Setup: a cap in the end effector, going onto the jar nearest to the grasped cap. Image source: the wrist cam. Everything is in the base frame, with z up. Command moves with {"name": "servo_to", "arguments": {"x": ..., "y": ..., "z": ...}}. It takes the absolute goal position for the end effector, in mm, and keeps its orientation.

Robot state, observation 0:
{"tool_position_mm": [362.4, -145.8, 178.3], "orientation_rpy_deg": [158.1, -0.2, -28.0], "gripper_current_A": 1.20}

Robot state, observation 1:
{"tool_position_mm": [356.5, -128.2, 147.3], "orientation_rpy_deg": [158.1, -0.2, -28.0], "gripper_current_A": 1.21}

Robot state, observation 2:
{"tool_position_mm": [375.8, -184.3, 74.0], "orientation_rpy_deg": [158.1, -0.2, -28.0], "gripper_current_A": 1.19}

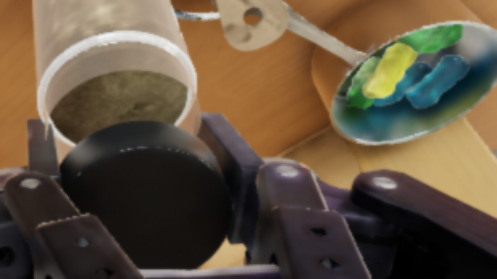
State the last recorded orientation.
[158.1, -0.2, -28.0]

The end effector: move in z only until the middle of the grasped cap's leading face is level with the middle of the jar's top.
{"name": "servo_to", "arguments": {"x": 375.8, "y": -184.3, "z": 55.6}}

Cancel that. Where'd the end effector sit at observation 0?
[362.4, -145.8, 178.3]

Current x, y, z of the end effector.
[375.8, -184.3, 74.0]
